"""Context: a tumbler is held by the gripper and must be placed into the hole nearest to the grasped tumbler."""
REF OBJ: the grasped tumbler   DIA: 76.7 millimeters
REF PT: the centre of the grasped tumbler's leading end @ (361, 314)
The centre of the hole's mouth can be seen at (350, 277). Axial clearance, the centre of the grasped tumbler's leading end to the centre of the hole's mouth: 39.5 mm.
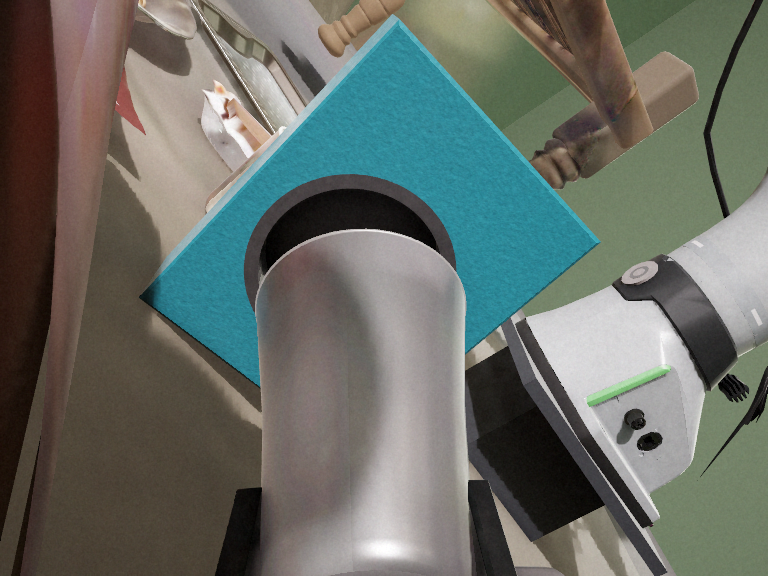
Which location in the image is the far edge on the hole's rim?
(351, 356)
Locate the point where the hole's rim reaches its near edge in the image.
(350, 188)
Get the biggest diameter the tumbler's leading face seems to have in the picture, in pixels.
211 px
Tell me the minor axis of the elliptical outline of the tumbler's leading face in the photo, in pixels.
155 px
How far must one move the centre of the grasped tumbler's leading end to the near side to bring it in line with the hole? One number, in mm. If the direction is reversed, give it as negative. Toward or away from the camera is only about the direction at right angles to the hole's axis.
-3
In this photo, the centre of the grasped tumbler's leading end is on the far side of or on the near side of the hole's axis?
Near side
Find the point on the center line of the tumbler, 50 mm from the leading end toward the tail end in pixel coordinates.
(364, 425)
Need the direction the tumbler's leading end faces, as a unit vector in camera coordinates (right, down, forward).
[-0.05, -0.65, 0.76]
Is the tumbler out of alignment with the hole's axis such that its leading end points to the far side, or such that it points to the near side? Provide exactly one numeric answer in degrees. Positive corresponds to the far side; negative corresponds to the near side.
-15
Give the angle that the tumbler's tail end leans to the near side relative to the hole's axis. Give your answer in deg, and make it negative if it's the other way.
-15
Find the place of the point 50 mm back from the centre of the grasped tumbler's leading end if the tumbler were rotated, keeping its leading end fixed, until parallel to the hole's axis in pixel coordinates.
(363, 393)
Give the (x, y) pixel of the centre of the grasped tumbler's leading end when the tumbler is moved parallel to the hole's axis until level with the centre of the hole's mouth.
(360, 270)
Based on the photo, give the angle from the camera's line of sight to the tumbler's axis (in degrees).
43 degrees
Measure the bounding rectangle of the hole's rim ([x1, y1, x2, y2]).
[258, 188, 442, 356]
